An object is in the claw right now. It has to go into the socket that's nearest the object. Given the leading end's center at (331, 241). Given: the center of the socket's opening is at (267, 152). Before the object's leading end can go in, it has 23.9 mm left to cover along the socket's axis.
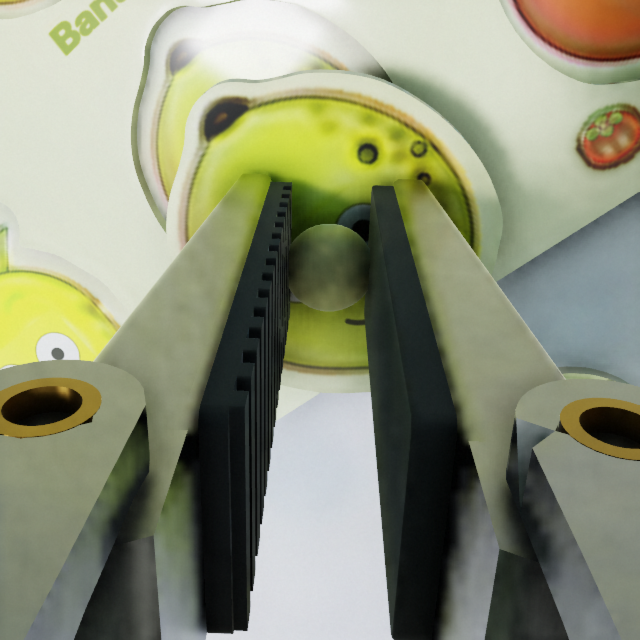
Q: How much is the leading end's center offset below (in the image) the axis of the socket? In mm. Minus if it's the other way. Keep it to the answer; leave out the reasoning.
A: 9.7
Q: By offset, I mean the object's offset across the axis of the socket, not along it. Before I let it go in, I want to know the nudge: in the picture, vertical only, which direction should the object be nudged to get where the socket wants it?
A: Up
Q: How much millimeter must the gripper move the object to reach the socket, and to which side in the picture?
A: 14.3 mm to the left
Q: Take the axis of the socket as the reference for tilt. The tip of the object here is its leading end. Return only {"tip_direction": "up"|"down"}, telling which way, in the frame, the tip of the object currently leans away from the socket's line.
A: {"tip_direction": "up"}
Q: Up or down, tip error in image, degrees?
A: Up 5°
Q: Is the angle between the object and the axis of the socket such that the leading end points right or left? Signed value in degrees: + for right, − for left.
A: -6
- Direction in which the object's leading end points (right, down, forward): [0.02, -0.44, 0.90]
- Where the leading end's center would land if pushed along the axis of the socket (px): (345, 208)
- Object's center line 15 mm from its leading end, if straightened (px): (318, 268)
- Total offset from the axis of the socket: 17.3 mm
